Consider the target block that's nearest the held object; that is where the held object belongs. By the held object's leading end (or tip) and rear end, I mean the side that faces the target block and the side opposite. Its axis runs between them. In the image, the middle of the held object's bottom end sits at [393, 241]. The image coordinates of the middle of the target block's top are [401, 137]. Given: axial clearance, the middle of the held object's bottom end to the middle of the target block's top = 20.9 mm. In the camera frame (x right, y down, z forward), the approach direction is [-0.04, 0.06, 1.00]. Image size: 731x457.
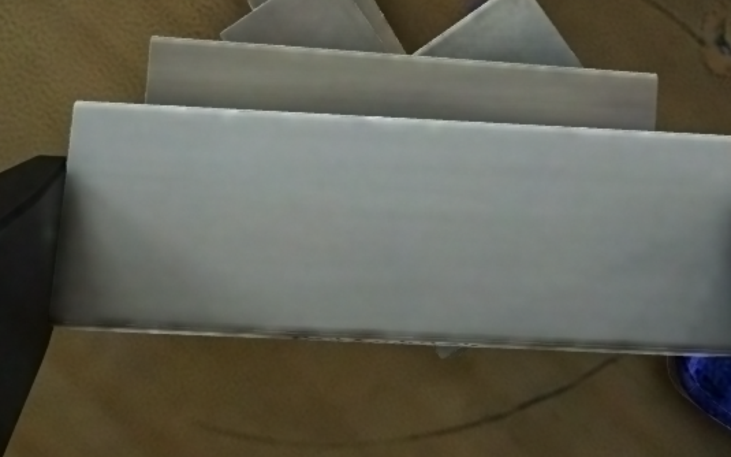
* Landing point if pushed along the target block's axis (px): [381, 228]
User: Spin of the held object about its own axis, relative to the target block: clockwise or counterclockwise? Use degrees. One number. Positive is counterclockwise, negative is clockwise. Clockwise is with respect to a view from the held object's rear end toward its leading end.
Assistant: 1
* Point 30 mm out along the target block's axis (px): [426, 133]
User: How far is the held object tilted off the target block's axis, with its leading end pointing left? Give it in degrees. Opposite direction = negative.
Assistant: 1
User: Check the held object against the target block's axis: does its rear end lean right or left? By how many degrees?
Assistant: Right, 1°
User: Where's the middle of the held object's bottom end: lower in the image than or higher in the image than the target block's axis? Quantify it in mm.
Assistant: Lower, 13.1 mm
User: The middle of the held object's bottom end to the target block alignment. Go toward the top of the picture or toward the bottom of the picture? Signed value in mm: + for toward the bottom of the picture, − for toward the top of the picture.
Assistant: -13.1
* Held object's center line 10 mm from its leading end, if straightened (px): [401, 249]
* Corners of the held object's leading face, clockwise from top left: [97, 128], [687, 159], [698, 356], [74, 330]
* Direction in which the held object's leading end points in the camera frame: [-0.06, 0.27, 0.96]
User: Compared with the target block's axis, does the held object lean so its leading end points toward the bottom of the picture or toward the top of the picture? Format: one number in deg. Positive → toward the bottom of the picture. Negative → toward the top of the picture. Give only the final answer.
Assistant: 12
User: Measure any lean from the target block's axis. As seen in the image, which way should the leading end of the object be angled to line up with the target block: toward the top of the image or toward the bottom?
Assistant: top
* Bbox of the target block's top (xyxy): [133, 32, 661, 241]
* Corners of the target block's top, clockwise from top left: [148, 32], [661, 71], [652, 241], [133, 205]
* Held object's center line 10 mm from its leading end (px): [403, 230]
